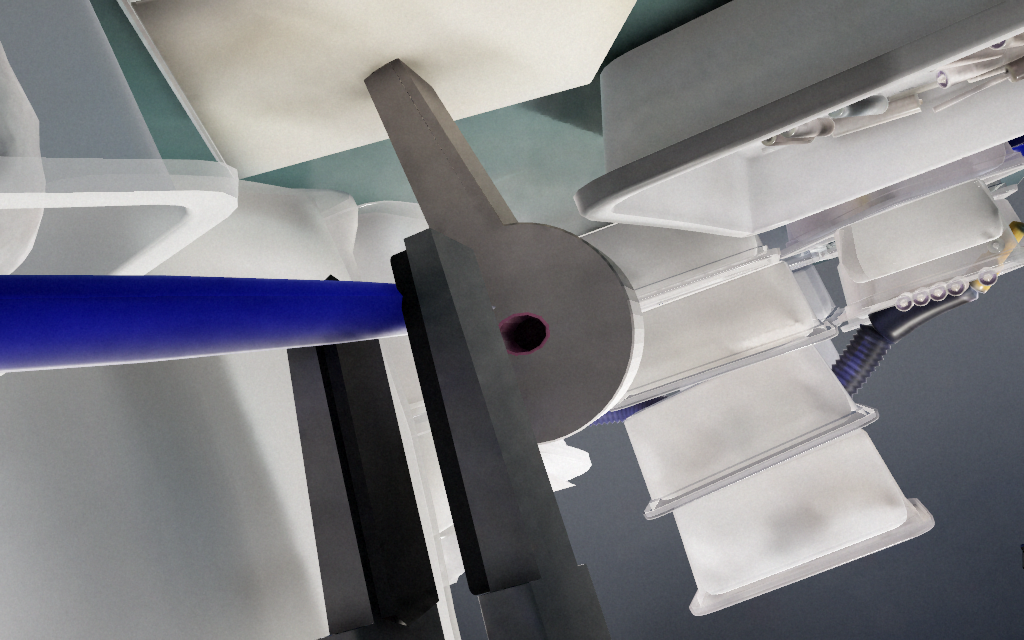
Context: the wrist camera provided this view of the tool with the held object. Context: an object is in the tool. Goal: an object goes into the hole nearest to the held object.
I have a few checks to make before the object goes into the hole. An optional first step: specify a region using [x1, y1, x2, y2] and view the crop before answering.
[430, 250, 570, 390]
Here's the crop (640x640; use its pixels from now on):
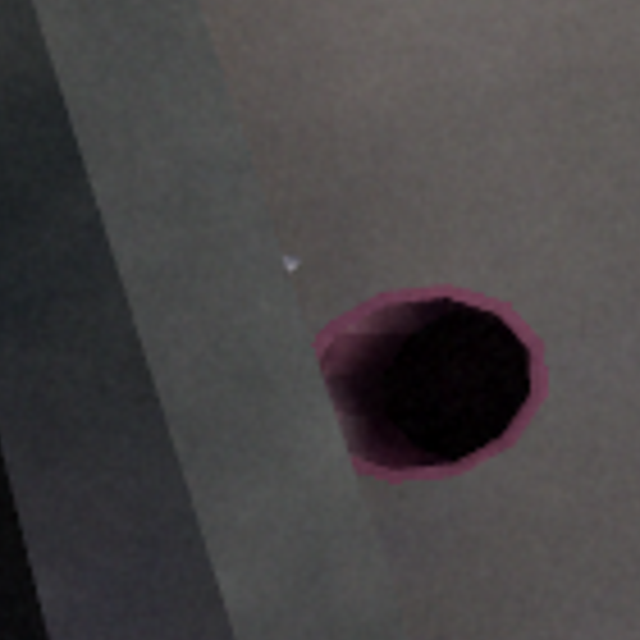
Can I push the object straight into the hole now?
Not yet. Tilt the object's back end 6° right and 2° up in the image, pivoting on its leading end. Shift the object 4.9 mm down in the image. Then guide it straight in.
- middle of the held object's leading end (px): (291,263)
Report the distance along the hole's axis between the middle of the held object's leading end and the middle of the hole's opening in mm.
Can't tell exactly when looking along the axis: probably 15 to 35 mm. A look from the side would help.
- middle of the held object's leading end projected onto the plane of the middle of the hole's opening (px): (423,277)
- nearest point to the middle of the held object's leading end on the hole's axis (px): (286,385)
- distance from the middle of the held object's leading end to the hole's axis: 4.9 mm
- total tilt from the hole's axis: 7°
